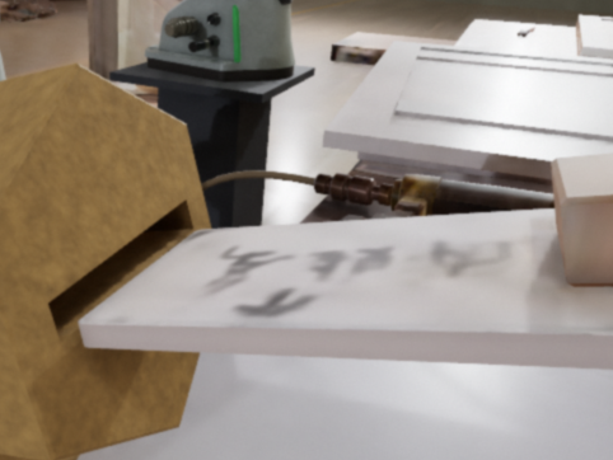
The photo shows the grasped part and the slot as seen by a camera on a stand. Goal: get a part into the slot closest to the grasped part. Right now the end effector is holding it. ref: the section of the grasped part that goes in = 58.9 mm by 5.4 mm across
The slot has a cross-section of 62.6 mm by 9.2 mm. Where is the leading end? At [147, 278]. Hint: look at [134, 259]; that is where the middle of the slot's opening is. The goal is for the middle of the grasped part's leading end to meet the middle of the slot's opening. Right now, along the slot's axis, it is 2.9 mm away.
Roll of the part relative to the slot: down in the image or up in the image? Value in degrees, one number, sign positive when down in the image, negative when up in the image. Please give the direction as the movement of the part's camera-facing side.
-3
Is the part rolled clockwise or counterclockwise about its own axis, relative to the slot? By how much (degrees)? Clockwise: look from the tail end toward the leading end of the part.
clockwise, 3 degrees
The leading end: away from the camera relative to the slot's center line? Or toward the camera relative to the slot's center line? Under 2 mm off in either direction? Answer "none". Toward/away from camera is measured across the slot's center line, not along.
none
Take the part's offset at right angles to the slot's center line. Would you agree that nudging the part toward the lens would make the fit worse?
No
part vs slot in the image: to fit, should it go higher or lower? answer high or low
high
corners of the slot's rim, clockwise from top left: [48, 303], [186, 199], [193, 228], [60, 343]
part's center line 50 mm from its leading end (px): [347, 275]
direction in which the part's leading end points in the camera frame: [-0.88, 0.08, 0.46]
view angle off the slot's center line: 55 degrees
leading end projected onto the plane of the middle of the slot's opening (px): [137, 279]
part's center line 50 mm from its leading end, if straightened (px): [346, 274]
